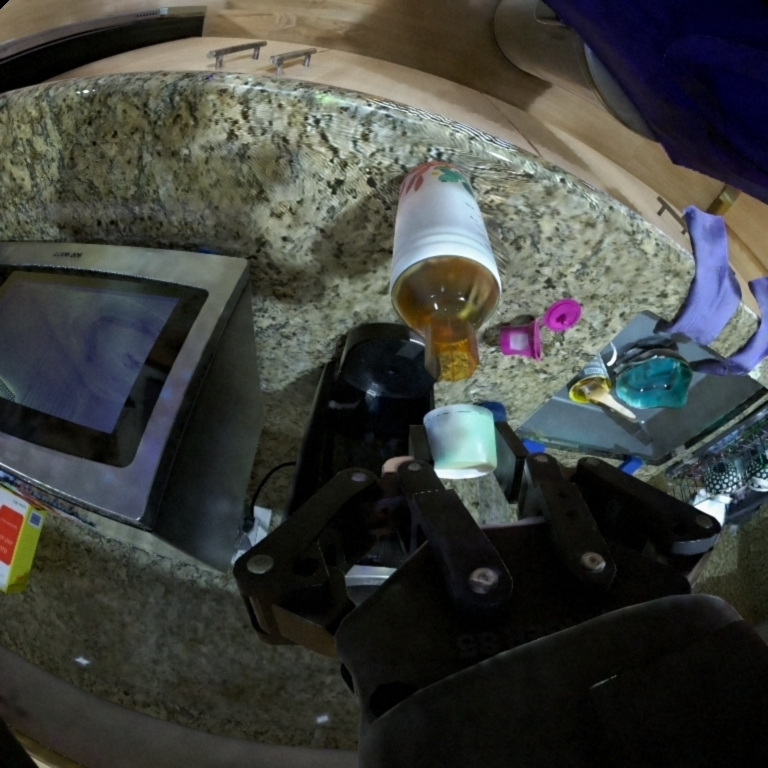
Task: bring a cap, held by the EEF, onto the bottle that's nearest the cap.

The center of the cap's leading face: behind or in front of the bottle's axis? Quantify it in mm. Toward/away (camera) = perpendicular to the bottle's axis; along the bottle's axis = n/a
3.8 mm behind
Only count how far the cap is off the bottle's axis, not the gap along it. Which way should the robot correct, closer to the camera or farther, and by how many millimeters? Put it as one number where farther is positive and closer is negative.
-3.8 mm
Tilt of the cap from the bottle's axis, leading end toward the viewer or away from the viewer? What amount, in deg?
8 deg toward
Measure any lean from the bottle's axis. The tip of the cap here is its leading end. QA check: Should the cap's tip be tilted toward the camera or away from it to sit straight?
The tip should be tilted 8° away from the camera.
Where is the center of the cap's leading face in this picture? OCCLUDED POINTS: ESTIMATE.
(458, 418)
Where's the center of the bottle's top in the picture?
(452, 365)
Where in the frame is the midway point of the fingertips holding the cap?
(456, 442)
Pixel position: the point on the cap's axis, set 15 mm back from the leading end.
(459, 449)
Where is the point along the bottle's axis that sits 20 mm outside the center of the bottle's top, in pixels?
(453, 400)
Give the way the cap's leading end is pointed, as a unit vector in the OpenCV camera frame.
[0.04, -0.88, 0.47]
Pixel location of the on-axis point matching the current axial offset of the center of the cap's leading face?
(454, 414)
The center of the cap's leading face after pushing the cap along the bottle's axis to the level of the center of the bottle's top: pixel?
(455, 370)
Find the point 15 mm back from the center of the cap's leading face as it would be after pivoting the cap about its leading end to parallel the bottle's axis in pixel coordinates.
(459, 448)
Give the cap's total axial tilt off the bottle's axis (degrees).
8
